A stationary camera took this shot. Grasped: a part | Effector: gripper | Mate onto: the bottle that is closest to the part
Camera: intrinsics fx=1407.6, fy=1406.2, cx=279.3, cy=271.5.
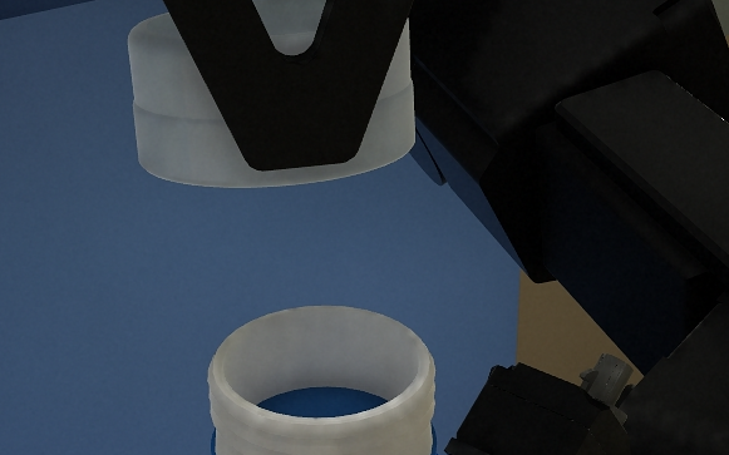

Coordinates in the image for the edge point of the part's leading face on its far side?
(278,120)
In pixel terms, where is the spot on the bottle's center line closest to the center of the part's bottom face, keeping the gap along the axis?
(314,173)
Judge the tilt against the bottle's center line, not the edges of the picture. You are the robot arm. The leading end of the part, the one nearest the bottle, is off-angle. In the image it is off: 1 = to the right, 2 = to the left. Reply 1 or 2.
1
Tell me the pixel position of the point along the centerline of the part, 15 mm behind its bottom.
(269,50)
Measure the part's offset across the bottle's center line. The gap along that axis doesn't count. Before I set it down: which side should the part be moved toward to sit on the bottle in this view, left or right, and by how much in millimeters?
Right, 5.4 millimeters
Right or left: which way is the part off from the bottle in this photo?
It's off to the left.
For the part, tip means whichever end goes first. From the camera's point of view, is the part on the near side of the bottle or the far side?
The far side.
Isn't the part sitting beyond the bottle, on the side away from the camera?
Yes
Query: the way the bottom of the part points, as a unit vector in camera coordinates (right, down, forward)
[0.07, 0.94, 0.32]
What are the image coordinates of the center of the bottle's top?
(320,360)
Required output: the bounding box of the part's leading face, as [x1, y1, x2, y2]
[139, 118, 415, 189]
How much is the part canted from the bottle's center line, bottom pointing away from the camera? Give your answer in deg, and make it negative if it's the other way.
-10
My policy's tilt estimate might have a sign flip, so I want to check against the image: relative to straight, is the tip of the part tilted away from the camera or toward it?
The tip is tilted toward the camera.
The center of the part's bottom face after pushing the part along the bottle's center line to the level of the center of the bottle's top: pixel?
(285,334)
